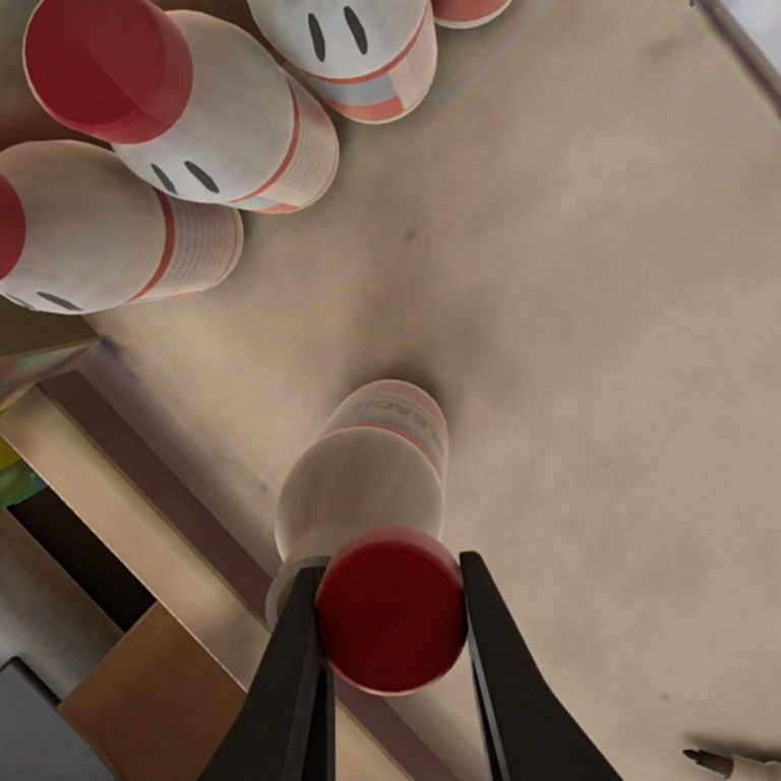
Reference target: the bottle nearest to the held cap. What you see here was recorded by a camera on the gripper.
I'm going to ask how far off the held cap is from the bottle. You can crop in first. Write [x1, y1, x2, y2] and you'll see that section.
[280, 350, 710, 780]
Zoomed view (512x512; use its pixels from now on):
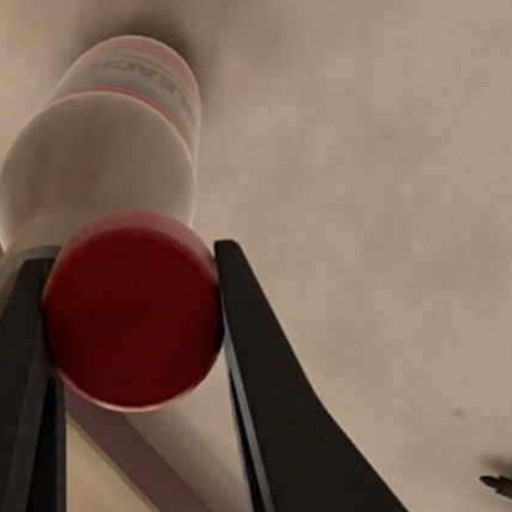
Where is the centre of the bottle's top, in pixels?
[52, 312]
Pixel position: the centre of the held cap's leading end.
[135, 294]
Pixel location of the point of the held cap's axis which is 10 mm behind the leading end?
[133, 313]
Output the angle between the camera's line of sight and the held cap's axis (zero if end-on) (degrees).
14°
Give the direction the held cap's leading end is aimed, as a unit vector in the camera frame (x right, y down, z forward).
[0.04, 0.00, 1.00]
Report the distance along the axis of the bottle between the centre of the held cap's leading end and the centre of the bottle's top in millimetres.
4.5 mm
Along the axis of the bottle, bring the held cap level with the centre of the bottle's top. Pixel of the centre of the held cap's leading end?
[138, 282]
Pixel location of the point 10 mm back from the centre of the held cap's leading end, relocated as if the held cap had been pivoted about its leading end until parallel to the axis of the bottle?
[129, 325]
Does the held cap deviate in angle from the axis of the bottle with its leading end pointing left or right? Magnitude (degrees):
0°
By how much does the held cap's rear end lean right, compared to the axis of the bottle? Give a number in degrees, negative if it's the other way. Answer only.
0
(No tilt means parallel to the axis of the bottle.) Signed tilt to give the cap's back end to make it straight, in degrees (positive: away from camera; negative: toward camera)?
+10°
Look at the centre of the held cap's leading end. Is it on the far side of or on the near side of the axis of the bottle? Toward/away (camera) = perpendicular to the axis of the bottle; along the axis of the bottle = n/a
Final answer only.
near side
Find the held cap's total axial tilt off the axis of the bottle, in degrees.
10°
